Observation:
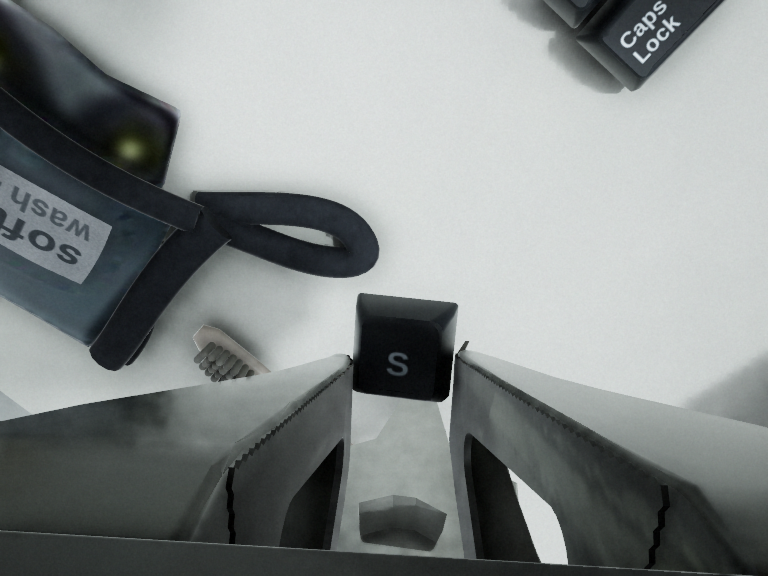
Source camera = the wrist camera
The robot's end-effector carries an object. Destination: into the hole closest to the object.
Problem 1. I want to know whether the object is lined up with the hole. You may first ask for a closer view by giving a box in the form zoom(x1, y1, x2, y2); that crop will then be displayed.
zoom(180, 196, 560, 576)
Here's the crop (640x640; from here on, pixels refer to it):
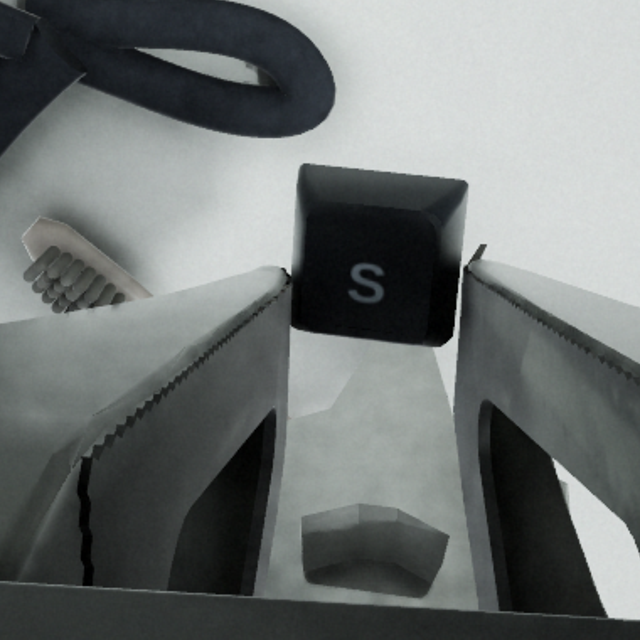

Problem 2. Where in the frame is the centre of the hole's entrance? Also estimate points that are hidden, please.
(371, 546)

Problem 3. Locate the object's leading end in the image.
(366, 341)

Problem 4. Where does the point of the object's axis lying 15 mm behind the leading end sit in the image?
(377, 206)

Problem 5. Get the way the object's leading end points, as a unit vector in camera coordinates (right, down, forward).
[-0.07, 0.97, 0.23]

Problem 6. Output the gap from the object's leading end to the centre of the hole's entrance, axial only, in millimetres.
34.5 mm

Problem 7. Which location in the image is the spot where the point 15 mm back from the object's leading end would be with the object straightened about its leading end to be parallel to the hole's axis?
(367, 221)

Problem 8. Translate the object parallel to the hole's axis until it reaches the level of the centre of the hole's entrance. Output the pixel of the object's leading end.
(365, 559)

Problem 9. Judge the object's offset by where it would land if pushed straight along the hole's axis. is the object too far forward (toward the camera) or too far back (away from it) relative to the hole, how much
too far forward, 1.9 mm

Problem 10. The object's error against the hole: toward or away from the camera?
Toward

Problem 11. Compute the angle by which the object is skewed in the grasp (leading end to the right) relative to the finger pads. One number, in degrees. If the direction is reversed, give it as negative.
-1.9

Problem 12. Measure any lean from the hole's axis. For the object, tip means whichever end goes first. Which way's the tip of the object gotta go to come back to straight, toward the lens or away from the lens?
Away

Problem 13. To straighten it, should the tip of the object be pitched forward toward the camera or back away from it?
The tip should be pitched back away from the camera.

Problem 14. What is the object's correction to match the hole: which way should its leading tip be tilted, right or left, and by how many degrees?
Right, 3.7 degrees

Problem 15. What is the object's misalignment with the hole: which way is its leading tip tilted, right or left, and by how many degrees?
Left, 3.7 degrees

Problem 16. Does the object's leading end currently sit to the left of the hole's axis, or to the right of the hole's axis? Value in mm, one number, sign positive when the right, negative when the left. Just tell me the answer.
-0.8
